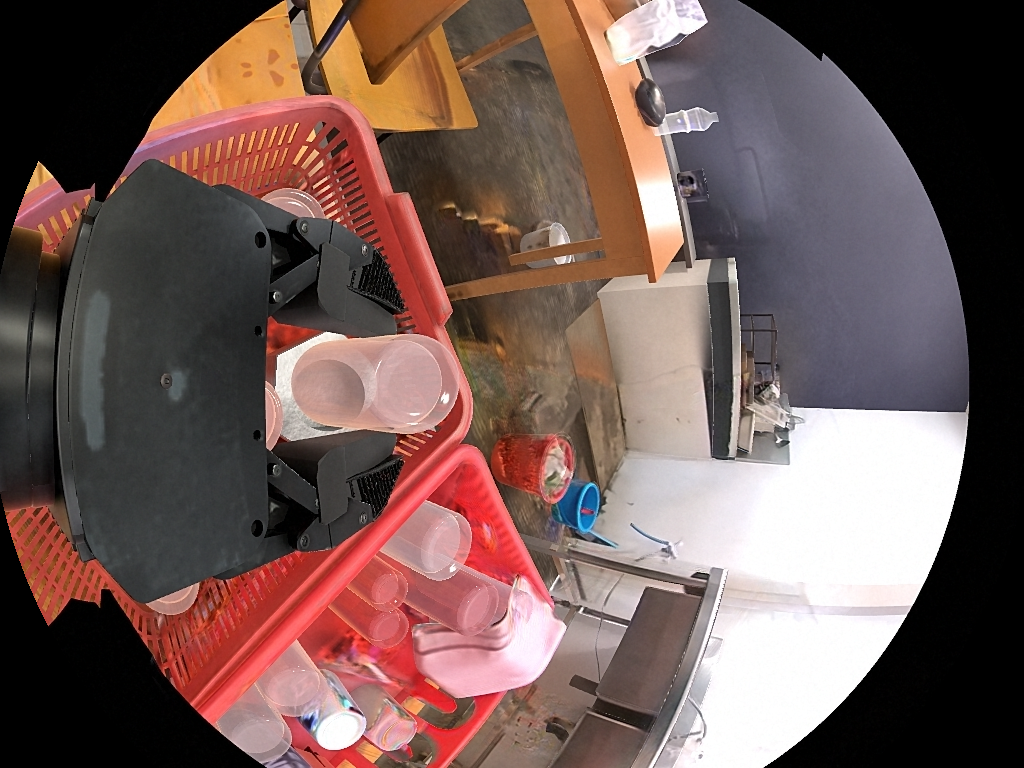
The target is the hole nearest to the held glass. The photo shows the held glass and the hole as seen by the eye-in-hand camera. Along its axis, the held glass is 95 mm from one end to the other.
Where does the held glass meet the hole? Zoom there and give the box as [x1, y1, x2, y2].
[140, 250, 460, 570]
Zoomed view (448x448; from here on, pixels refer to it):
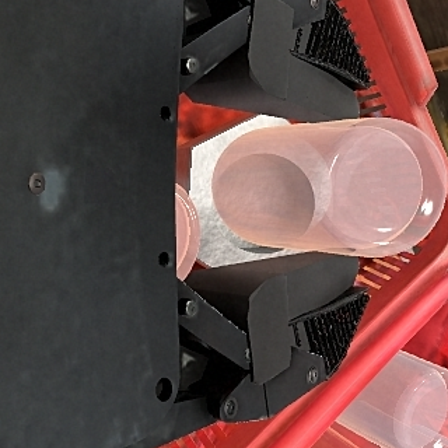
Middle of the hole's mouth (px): (265, 203)
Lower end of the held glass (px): (275, 186)
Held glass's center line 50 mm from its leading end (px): (326, 188)
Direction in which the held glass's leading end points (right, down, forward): [-0.79, -0.02, 0.62]
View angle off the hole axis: 25°
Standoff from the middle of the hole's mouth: 52.6 mm
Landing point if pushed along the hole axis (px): (236, 184)
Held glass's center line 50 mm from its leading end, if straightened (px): (329, 189)
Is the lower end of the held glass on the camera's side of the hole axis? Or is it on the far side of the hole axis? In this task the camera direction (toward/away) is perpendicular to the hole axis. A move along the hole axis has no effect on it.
Camera's side
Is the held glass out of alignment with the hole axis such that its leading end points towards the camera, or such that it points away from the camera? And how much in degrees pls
Away, 2°
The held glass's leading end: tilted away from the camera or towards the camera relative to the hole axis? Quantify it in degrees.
Away, 2°
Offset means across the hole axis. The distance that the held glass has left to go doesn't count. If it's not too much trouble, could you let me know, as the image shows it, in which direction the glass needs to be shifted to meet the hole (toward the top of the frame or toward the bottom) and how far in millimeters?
Toward the bottom of the frame, 9.3 mm
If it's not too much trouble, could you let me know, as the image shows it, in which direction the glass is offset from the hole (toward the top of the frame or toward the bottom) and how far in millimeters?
Toward the top of the frame, 9.3 mm
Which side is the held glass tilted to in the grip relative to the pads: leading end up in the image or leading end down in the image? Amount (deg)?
Up, 1°
